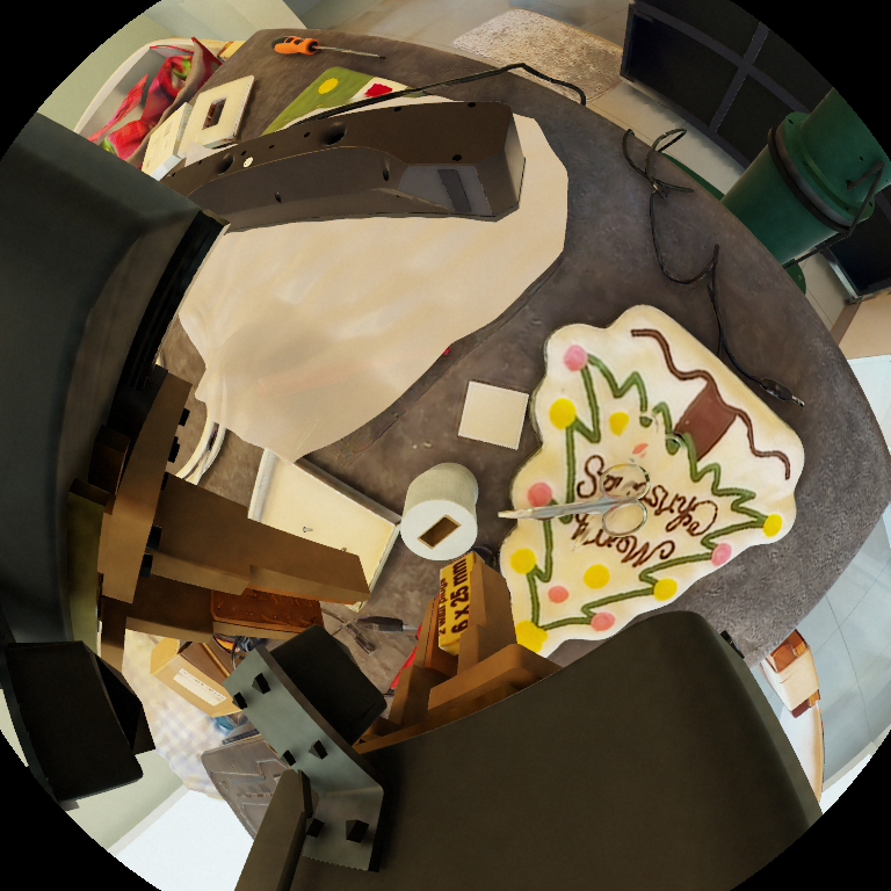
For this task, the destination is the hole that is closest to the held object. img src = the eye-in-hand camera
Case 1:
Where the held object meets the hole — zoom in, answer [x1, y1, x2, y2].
[370, 450, 590, 670]
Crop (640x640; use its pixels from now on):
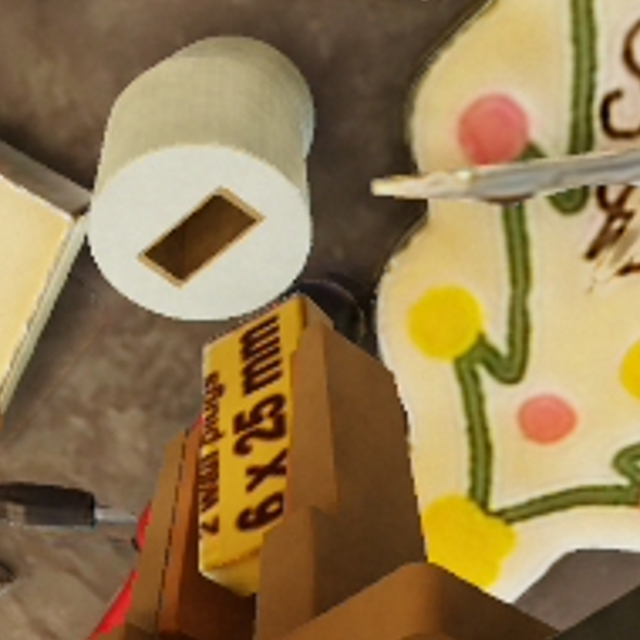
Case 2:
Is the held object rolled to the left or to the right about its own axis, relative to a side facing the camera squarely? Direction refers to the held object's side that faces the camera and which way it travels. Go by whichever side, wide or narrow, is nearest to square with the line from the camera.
Left
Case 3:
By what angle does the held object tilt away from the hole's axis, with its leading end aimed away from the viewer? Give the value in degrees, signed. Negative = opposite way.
-0.4
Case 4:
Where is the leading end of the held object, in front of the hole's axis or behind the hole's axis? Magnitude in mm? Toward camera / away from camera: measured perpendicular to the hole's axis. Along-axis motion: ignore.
8 mm in front
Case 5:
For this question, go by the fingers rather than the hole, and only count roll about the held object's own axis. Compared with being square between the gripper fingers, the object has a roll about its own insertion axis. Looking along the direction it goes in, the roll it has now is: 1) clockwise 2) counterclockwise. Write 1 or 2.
1
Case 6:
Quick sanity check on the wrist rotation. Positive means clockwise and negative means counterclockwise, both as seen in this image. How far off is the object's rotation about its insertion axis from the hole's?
9.3°
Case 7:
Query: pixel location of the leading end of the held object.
(266, 328)
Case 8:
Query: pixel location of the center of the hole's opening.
(199, 238)
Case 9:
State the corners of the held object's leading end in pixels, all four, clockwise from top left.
(202, 340), (302, 285), (331, 316), (232, 368)
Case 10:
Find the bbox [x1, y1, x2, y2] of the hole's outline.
[142, 190, 256, 282]
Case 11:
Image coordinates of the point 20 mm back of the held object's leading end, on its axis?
(268, 431)
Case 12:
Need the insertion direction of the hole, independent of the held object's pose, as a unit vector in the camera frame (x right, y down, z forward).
[0.02, -0.40, 0.92]
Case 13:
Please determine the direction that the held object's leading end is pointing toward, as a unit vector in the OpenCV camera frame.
[0.02, -0.40, 0.91]
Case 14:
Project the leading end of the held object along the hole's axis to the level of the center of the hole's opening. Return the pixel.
(262, 199)
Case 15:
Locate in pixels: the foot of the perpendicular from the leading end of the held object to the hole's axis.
(192, 369)
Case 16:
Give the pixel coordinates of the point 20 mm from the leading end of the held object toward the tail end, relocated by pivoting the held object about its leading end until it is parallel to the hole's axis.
(269, 430)
